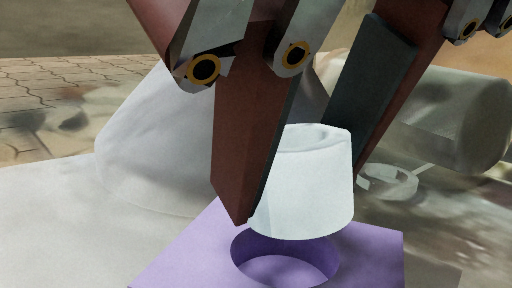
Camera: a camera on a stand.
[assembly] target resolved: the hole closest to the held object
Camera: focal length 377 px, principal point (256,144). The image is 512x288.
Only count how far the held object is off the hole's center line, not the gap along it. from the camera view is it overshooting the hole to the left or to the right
to the right

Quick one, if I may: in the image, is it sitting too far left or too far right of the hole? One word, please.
right

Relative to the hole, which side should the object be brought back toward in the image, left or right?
Left

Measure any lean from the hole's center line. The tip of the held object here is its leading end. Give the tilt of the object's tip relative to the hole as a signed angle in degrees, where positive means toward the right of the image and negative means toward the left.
+10°

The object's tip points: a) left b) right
b

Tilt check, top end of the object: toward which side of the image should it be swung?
Right
